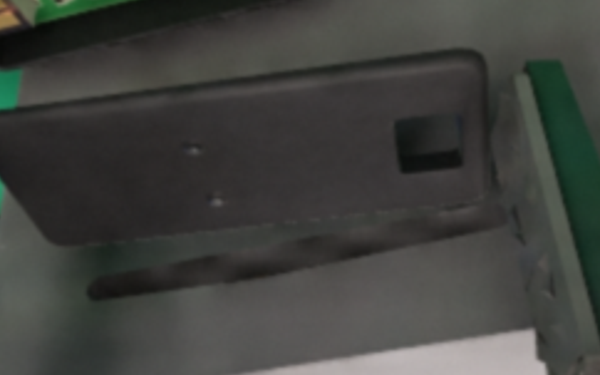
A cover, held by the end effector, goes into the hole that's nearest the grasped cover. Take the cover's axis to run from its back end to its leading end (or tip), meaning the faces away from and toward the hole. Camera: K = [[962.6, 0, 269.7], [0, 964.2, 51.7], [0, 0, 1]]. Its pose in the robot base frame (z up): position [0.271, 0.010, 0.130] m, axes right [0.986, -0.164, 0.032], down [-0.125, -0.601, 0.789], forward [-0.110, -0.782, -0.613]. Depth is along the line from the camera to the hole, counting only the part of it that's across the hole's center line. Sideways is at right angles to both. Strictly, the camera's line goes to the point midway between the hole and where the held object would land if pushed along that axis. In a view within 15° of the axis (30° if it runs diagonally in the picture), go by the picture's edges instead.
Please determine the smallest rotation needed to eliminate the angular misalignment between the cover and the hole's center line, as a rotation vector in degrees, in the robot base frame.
[2, 0, 8]

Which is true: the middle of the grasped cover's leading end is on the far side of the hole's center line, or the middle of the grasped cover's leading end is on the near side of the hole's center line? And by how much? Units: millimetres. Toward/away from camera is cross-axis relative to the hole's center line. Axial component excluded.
far side, 3 mm

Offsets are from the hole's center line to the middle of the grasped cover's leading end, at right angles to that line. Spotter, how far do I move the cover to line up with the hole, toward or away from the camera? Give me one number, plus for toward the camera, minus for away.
+3 mm

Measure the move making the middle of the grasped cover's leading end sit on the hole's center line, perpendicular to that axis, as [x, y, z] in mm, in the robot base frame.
[1.3, 0.2, 2.8]

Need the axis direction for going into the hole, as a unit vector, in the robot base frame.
[0.16, -0.99, 0.00]
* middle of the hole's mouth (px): [287, 257]
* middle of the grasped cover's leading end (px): [264, 223]
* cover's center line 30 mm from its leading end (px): [220, 110]
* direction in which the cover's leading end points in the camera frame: [0.18, 0.62, 0.76]
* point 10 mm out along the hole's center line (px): [266, 229]
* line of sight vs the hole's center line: 30°
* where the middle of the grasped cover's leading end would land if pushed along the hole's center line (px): [278, 242]
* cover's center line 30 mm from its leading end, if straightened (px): [188, 121]
